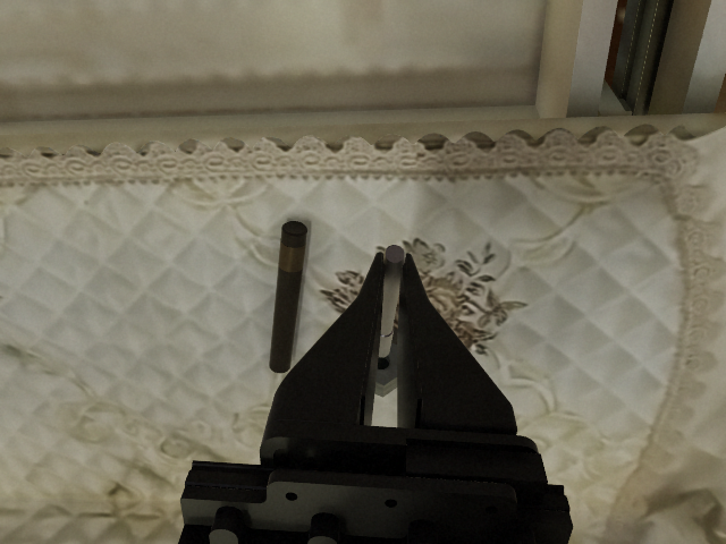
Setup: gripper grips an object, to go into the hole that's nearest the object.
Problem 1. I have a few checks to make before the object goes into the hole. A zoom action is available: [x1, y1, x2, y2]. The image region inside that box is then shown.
[320, 300, 440, 420]
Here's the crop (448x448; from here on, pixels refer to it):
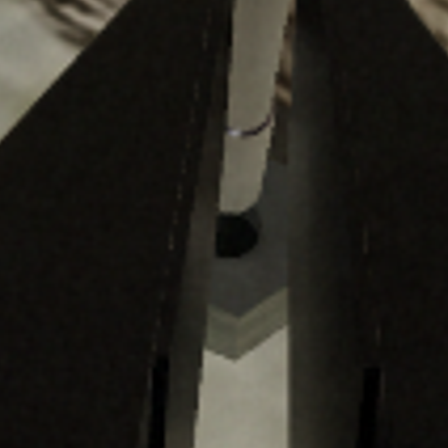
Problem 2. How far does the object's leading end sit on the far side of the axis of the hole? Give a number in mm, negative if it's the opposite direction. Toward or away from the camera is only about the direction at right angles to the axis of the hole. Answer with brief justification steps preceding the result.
Leading end at (232, 184), hole at (228, 226)
Gap along the axis ≈ 21.5 mm
Pushed straight in, it lands at (229, 223)
Its miss has a component of 2.3 px away from the camera
Scale that way ≈ 6.4 px/mm
Offset = 2.3 / 6.4 = 0.4 mm
Answer: 0.4
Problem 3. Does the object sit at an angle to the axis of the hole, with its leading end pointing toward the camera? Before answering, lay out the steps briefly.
If it were straight, the object would be seen about 16° from end-on
It's seen about 12° from end-on
Its tail end leans 16 - 12 = 4° toward the camera, so its leading end points away from the camera
Answer: no
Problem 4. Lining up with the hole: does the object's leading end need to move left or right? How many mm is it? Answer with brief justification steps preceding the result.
Leading end at (232, 184), hole at (228, 226)
Gap along the axis ≈ 21.5 mm
Pushed straight in, it lands at (229, 223)
Its miss has a component of 1.2 px right
Scale that way ≈ 6.57 px/mm
Offset = 1.2 / 6.57 = 0.2 mm
Answer: left, 0.2 mm
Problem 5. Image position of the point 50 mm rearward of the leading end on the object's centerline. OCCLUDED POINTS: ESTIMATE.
(242, 103)
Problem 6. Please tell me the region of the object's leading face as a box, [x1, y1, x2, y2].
[203, 156, 261, 213]
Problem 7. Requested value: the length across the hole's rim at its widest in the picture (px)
66 px
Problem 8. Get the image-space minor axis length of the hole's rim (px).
64 px
